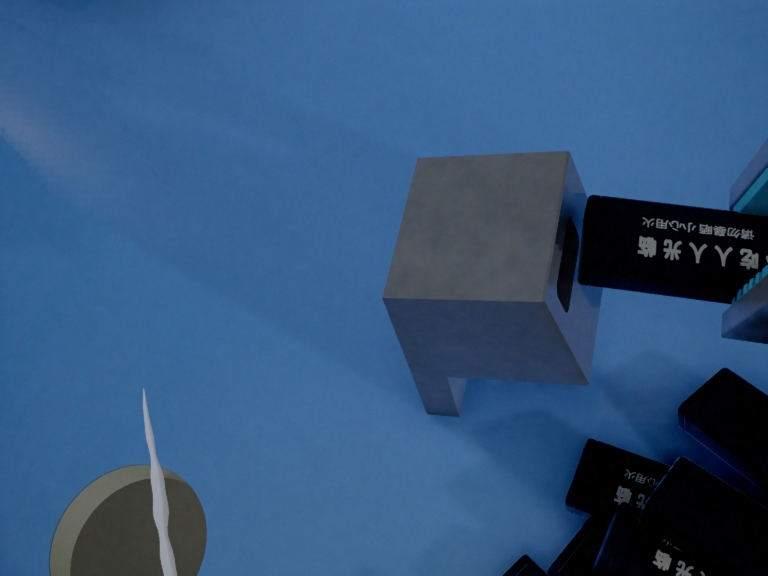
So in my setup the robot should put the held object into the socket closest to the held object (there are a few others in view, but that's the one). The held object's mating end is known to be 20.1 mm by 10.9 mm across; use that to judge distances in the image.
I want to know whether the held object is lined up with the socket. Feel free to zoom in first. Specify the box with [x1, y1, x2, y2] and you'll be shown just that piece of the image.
[418, 30, 768, 380]
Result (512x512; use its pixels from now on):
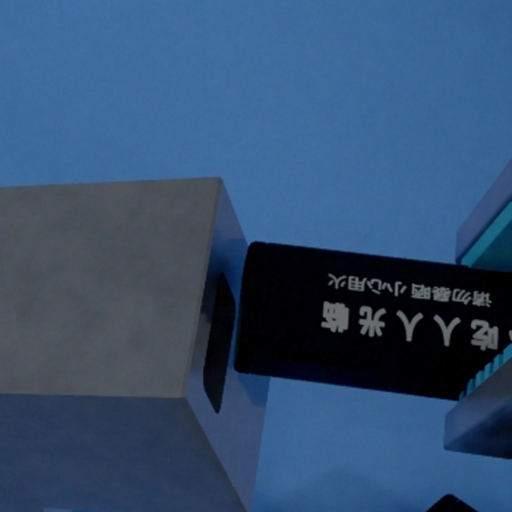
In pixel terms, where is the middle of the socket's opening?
[219, 342]
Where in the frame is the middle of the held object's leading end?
[240, 305]
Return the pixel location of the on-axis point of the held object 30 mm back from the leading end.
[435, 329]
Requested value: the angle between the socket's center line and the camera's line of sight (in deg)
74.7 degrees
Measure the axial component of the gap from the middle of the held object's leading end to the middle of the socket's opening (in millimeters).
3 mm
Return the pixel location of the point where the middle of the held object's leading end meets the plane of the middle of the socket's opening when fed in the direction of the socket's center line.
[223, 305]
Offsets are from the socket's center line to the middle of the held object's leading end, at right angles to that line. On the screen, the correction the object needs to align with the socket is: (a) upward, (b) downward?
(b) downward
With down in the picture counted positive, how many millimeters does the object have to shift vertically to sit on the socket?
6 mm
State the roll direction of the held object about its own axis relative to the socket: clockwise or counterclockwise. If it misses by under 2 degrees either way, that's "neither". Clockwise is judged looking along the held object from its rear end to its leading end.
neither
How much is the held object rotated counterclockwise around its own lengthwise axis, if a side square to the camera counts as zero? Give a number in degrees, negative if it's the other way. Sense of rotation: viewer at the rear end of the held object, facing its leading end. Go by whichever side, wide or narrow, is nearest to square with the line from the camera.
-29.8
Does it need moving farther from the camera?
No.
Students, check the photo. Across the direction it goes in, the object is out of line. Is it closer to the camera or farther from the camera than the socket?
Farther
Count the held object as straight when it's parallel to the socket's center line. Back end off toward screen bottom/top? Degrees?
Toward screen bottom, 7.3°
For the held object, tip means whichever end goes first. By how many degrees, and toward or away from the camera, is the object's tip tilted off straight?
18.0 degrees, toward the camera.
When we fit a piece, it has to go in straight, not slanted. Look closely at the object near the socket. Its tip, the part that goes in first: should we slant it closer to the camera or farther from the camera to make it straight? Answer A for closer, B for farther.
B
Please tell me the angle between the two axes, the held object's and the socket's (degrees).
19.3 degrees
